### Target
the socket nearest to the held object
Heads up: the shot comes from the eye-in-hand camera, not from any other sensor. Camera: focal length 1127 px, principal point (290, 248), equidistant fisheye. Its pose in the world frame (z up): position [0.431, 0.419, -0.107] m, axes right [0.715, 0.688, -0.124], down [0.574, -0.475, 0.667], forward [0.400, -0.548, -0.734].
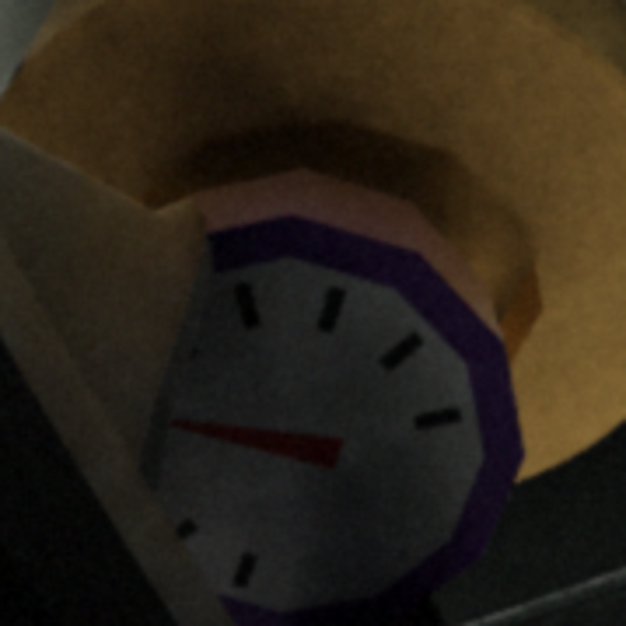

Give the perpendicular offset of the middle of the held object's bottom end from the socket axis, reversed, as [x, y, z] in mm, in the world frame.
[1.6, 1.6, 0.0]
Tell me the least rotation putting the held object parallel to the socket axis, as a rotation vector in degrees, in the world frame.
[21, 16, 0]
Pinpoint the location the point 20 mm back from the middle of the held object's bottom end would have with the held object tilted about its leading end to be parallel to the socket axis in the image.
(273, 513)
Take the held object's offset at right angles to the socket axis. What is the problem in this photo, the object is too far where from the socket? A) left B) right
A
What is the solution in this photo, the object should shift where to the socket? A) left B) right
B
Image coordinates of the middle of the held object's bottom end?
(296, 370)
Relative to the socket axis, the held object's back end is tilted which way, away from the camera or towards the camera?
towards
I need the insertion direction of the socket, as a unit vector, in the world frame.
[0.00, 0.00, -1.00]
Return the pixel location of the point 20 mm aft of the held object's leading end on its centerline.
(285, 448)
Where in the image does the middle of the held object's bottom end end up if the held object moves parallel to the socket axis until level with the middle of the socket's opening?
(309, 292)
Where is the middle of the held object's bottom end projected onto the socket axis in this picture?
(316, 372)
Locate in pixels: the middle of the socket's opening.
(328, 293)
